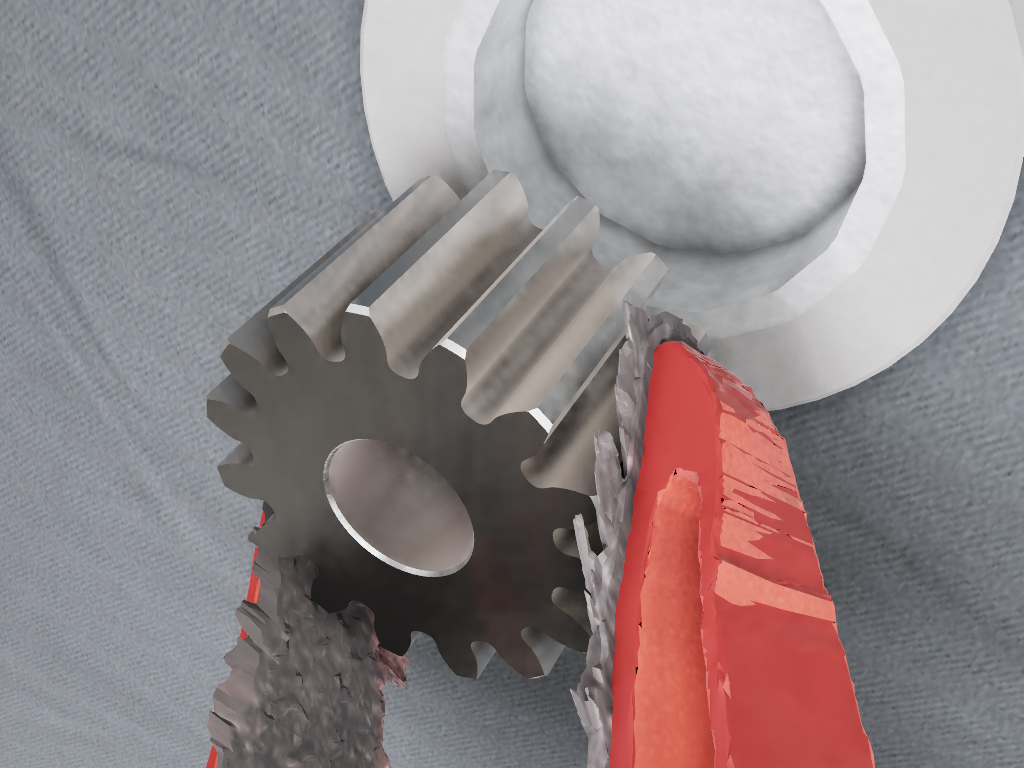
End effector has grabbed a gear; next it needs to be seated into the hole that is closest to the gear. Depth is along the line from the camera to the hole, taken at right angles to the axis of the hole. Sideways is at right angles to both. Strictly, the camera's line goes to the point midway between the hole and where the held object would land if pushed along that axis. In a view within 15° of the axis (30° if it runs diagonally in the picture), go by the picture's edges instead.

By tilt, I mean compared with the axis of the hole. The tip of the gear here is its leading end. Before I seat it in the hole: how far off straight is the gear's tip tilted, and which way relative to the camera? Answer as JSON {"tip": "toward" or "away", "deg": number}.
{"tip": "toward", "deg": 4}
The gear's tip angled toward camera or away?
toward
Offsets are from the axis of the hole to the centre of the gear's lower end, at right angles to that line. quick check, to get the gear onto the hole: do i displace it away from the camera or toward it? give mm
toward the camera, 17.7 mm
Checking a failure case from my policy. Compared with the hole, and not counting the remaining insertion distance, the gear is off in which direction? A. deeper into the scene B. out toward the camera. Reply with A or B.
A
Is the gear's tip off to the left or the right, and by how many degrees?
The right, 2°
